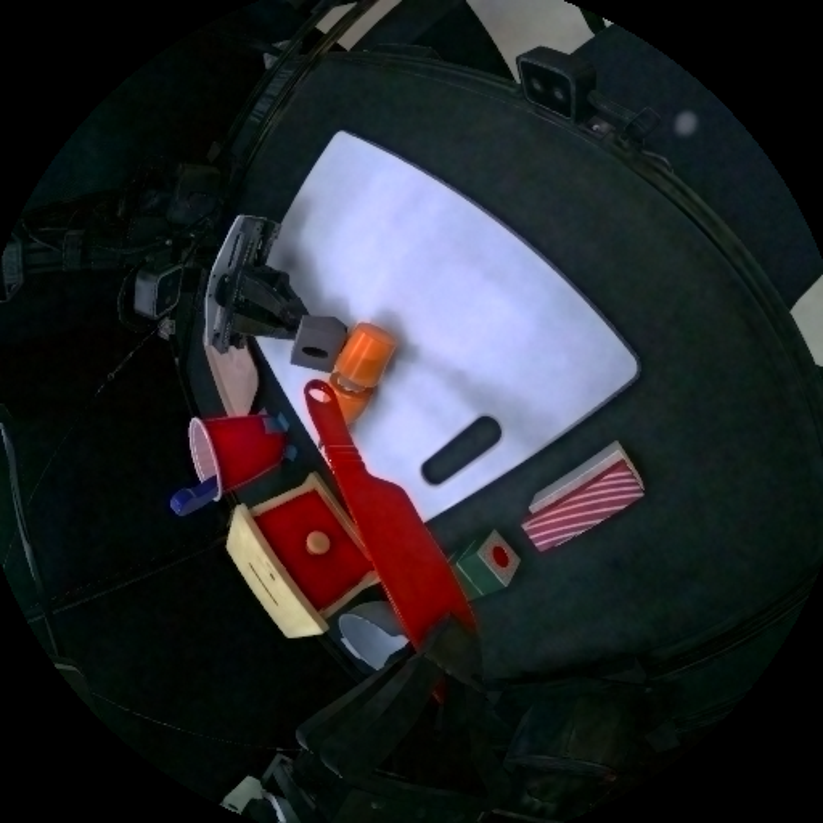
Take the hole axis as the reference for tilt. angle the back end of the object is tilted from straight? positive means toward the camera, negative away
-3°

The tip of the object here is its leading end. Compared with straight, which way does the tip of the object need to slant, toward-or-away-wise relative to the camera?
Away from the camera

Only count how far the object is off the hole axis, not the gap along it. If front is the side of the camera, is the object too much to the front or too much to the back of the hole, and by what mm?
Too much to the front, 3.4 mm.

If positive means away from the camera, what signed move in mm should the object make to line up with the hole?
+3.4 mm

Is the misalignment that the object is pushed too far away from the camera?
No

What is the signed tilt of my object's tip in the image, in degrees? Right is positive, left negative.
-14°
